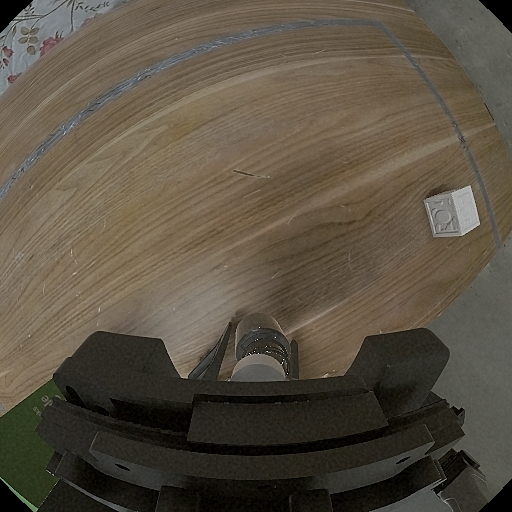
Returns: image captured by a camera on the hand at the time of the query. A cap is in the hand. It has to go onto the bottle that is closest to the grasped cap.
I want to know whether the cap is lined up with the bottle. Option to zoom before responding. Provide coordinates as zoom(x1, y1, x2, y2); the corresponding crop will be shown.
zoom(200, 320, 320, 440)
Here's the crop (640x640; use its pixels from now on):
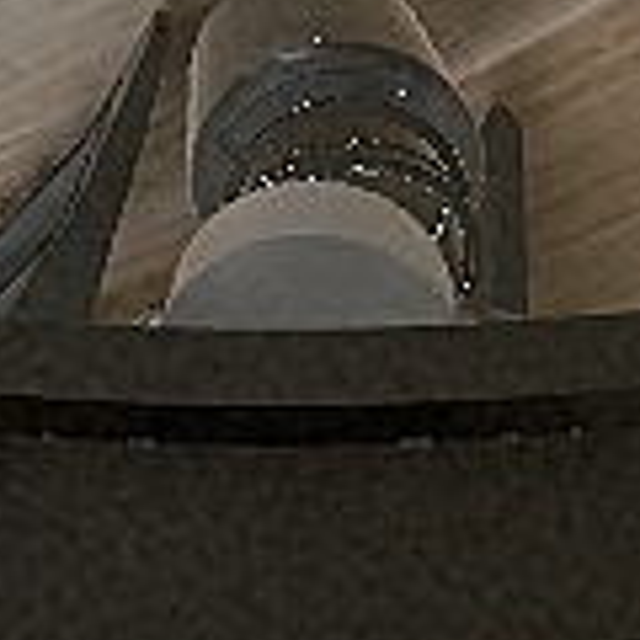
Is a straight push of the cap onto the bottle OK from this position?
No. Swing the cap's back end 5° right and 7° farther from the camera, pivoting on its leading end. Shift the cap 7.5 mm right and 2.2 mm closer to the camera. Then push it straight on.
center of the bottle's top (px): (361, 269)
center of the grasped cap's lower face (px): (312, 306)
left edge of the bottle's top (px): (240, 293)
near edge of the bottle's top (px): (339, 163)
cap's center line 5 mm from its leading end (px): (311, 322)
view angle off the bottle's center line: 31°
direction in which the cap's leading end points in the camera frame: [0.04, 0.07, 1.00]
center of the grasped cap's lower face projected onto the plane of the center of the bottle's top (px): (310, 293)
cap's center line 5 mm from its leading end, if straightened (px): (316, 326)
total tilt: 9°
